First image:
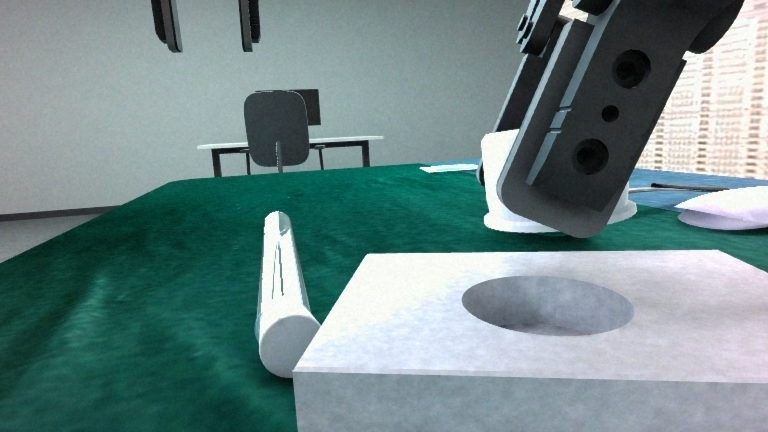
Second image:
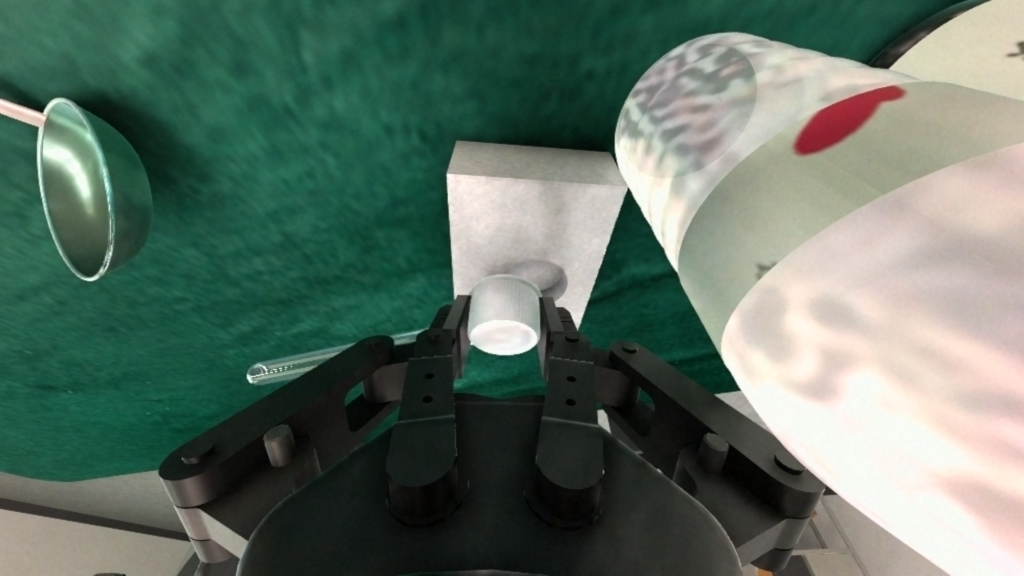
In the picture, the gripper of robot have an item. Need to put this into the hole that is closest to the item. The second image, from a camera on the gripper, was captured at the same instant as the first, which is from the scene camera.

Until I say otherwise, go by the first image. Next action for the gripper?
Tilt the item's rear end 6° to the right, pivoting on its leading end. Shift the item 0.25 cm to the left and 1.58 cm toward the viewer. Then push it straight in.
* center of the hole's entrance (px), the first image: [543, 300]
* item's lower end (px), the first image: [556, 215]
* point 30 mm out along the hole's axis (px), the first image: [545, 165]
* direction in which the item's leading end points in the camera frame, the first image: [0.15, 0.98, 0.15]
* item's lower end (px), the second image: [505, 298]
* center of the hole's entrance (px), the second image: [533, 285]
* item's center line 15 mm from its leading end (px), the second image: [504, 325]
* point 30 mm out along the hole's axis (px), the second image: [536, 330]
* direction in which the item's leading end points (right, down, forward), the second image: [0.02, -0.77, 0.64]
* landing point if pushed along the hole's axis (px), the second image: [505, 275]
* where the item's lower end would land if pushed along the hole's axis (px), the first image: [555, 279]
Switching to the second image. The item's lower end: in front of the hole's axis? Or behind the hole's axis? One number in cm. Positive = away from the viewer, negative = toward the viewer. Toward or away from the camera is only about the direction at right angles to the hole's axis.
-0.74
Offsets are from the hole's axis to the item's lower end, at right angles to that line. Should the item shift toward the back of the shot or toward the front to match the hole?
Toward the back
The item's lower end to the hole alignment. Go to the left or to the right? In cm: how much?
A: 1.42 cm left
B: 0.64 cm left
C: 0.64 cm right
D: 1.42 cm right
D
